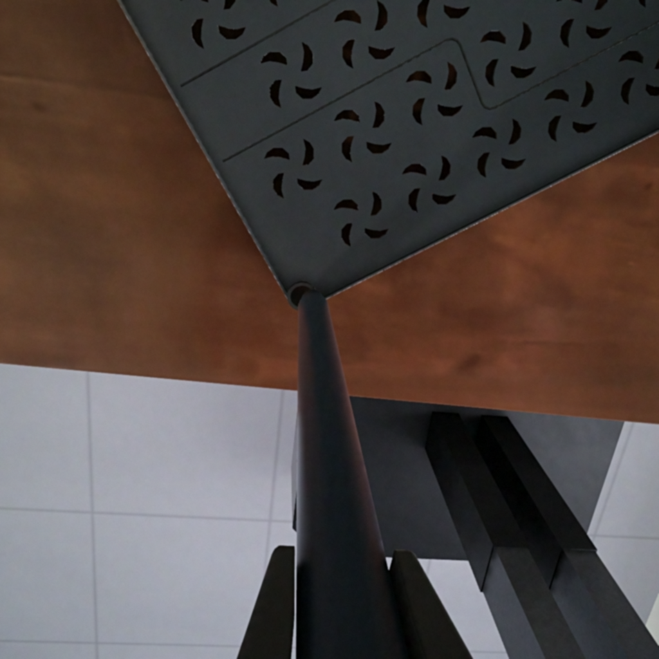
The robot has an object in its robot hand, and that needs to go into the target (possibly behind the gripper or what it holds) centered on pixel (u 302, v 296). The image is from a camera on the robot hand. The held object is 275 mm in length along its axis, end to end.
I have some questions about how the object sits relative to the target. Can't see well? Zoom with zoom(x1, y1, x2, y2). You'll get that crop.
zoom(270, 240, 370, 340)
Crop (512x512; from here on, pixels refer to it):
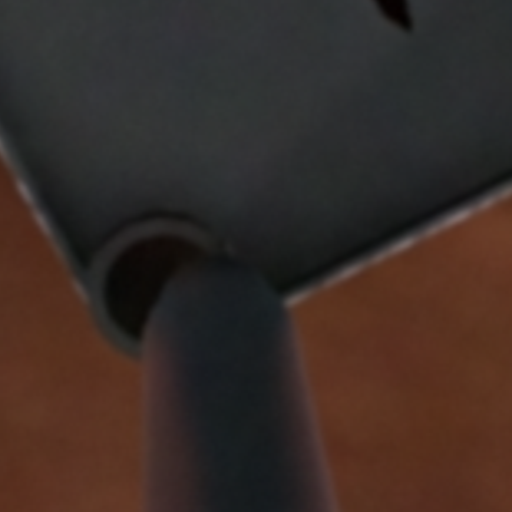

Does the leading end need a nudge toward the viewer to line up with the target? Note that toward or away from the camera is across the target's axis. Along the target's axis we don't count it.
yes

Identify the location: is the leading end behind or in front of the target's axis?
behind

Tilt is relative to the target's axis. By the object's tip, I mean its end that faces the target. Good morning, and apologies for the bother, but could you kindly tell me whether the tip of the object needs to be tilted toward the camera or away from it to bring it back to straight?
Toward

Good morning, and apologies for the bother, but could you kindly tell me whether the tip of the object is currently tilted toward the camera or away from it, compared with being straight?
Away

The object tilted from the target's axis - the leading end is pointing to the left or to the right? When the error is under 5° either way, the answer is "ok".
ok

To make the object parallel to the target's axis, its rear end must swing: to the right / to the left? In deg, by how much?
right, 1°

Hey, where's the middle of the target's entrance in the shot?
(163, 291)

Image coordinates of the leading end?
(216, 312)

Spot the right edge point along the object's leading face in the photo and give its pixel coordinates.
(274, 305)

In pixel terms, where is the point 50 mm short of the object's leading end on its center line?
(228, 419)

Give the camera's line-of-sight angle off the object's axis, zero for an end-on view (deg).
11°

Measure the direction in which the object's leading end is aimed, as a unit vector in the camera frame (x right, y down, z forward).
[-0.05, -0.24, 0.97]

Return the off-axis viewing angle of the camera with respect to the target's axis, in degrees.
19°

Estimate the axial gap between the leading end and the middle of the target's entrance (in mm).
2 mm

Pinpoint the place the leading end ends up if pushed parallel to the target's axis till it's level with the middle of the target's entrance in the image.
(216, 306)

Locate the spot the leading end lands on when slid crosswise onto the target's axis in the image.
(163, 297)
